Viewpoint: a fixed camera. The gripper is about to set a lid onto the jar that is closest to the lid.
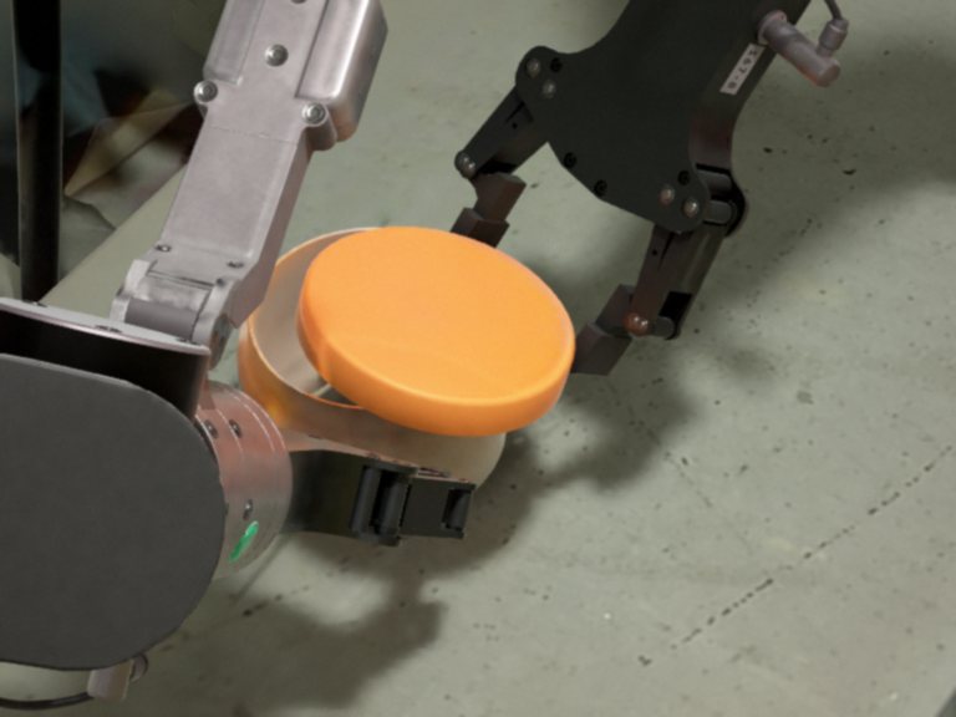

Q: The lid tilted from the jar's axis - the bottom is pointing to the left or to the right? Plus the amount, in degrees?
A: 14° left
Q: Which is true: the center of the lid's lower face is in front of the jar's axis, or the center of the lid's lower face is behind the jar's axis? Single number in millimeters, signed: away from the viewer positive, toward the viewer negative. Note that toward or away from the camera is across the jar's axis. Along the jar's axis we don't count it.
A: -24.5
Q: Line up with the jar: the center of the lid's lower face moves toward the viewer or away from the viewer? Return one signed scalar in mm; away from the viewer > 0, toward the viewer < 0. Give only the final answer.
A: +24.5
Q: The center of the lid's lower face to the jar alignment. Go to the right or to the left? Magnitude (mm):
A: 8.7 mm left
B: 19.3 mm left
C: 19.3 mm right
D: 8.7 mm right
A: B
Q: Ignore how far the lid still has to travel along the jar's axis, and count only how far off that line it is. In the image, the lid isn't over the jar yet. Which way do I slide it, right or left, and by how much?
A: Left, 19.3 mm
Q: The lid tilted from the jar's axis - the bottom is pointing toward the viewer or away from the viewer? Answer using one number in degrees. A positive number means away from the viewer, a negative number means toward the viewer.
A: -9
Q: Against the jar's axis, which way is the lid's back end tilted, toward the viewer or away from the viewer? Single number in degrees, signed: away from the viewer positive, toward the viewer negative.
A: +9
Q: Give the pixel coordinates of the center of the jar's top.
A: [372, 317]
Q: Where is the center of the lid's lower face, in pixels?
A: [431, 343]
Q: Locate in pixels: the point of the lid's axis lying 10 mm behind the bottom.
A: [438, 319]
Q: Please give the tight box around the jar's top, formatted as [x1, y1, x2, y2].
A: [247, 227, 497, 410]
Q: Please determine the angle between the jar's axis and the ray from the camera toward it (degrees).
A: 43
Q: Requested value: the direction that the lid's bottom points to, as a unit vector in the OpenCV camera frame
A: [-0.25, 0.76, 0.60]
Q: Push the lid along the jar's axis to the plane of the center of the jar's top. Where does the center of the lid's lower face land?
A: [431, 371]
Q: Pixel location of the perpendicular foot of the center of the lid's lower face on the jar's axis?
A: [371, 288]
